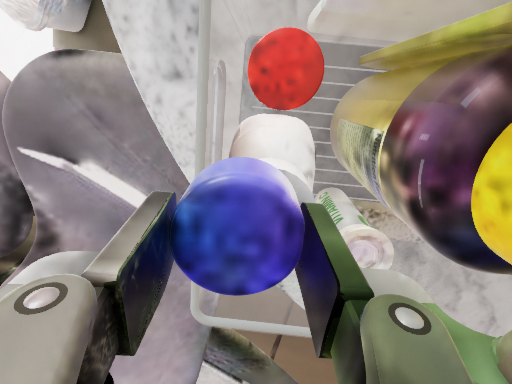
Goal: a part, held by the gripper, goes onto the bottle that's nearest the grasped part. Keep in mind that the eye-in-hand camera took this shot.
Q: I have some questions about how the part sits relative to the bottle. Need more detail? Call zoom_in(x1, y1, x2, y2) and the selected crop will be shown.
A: zoom_in(120, 70, 370, 320)
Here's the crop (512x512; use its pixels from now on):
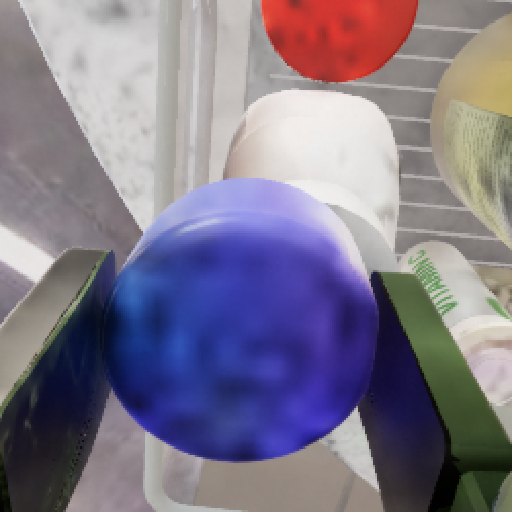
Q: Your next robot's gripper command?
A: Swing the part's tail end 4 degrees to the left and 5 degrees nearer to the camera, pivoting on its leading end. Move the part 9 mm to the right and 2 mm further from the camera. Then push it straight on.
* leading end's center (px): (246, 295)
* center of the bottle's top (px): (301, 303)
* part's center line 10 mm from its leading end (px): (243, 329)
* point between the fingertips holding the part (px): (244, 313)
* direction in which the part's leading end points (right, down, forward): [-0.01, -0.41, 0.91]
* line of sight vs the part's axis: 29 degrees
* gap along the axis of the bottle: 5 mm
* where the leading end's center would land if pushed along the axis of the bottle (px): (249, 283)
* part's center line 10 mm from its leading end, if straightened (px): (239, 323)
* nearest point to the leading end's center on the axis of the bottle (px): (301, 316)
